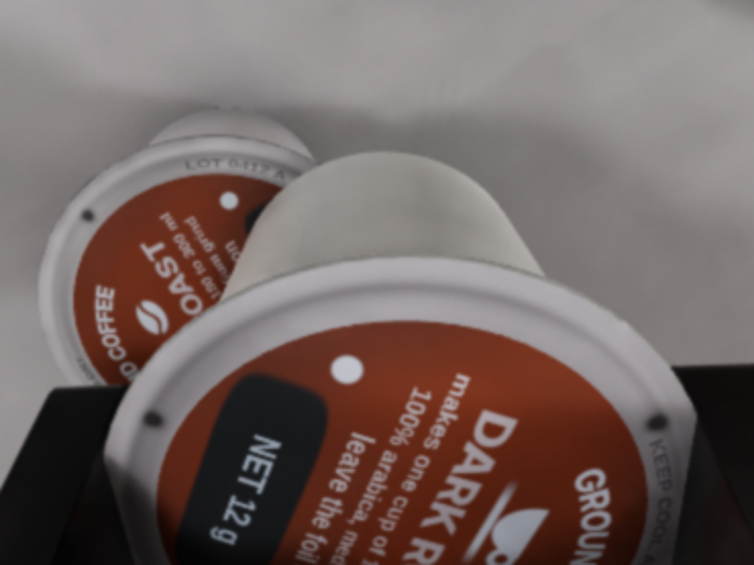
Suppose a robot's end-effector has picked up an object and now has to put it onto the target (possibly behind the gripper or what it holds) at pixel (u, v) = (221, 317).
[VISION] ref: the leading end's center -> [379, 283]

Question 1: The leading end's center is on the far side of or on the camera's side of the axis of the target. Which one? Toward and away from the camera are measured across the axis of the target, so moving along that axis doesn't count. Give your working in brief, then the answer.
Leading end at [379, 283], target at [221, 317]
Gap along the axis ≈ 3.1 mm
Pushed straight on, it lands at [375, 273]
Its miss has a component of 24.4 px towards the camera
Scale that way ≈ 6.44 px/mm
Offset = 24.4 / 6.44 = 3.8 mm
Final answer: Camera's side
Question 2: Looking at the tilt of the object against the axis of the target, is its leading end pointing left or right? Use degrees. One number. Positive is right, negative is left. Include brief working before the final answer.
Leading end at [379, 283]
30 mm back along its center line: [388, 420]
If it were straight, that would be at [422, 412]
The difference has a component of 34.3 px left
At about 9.92 px/mm, that's 34.3 / 9.92 = 3.5 mm
Its back end leans asin(3.5 / 30) = 7° that way, so its leading end points right
Final answer: 7
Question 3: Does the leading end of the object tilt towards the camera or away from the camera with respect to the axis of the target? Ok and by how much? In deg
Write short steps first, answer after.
If it were straight, the object would be seen about 27° from end-on
It's seen about 28° from end-on
Its back end leans 28 - 27 = 1° away from the camera, so its leading end points towards the camera
Final answer: Towards, 1 degree
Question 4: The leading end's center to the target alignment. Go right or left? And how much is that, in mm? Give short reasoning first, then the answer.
Leading end at [379, 283], target at [221, 317]
Gap along the axis ≈ 3.1 mm
Pushed straight on, it lands at [375, 273]
Its miss has a component of 158.4 px right
Scale that way ≈ 7.2 px/mm
Offset = 158.4 / 7.2 = 22.0 mm
Final answer: Left, 22.0 mm
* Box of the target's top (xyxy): [61, 165, 374, 441]
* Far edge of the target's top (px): [243, 441]
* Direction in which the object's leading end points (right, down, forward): [0.05, -0.50, 0.86]
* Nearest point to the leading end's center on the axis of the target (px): [220, 327]
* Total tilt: 7 degrees
